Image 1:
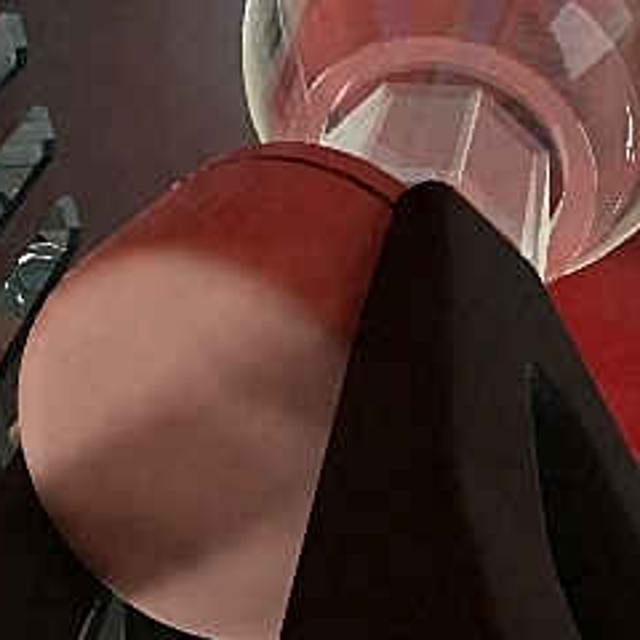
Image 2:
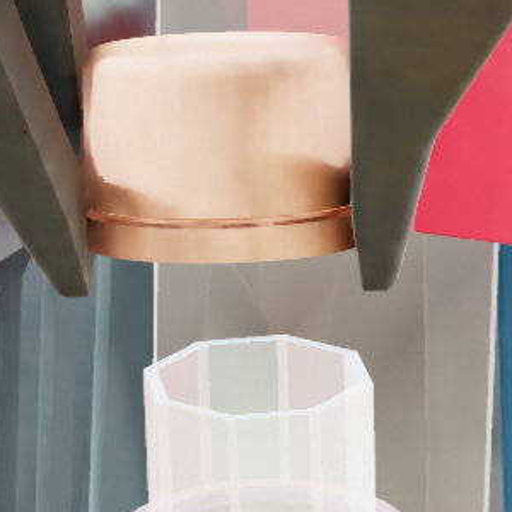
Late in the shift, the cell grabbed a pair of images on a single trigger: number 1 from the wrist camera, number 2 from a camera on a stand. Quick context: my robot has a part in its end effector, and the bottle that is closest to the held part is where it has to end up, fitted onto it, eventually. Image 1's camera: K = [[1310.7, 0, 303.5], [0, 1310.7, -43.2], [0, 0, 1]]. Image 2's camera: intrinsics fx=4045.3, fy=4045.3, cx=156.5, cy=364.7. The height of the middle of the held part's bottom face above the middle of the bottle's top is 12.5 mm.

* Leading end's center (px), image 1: (304, 320)
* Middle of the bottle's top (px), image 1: (408, 281)
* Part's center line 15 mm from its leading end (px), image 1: (230, 412)
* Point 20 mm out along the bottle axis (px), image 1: (365, 430)
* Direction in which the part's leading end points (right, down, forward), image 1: [0.34, -0.17, 0.92]
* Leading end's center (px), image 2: (227, 241)
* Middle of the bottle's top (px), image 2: (257, 376)
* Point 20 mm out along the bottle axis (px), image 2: (251, 193)
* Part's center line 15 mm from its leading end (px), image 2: (223, 97)
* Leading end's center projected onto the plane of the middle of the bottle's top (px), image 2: (230, 353)
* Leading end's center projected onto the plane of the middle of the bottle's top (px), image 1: (337, 238)
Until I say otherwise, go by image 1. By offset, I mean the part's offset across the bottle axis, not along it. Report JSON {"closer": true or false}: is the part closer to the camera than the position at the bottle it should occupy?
{"closer": true}
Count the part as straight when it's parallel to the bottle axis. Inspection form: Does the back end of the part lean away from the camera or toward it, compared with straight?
The back end leans 7° toward the camera.
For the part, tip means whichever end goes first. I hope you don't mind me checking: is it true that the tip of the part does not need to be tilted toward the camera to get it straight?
No
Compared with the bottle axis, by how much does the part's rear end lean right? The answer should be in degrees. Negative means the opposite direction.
-9
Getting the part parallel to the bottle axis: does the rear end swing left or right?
Right
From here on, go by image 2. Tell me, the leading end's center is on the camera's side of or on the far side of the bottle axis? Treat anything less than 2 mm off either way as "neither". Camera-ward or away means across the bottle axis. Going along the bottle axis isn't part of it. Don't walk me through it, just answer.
Far side
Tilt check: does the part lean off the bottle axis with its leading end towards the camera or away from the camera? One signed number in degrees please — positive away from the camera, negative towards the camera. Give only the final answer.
-11
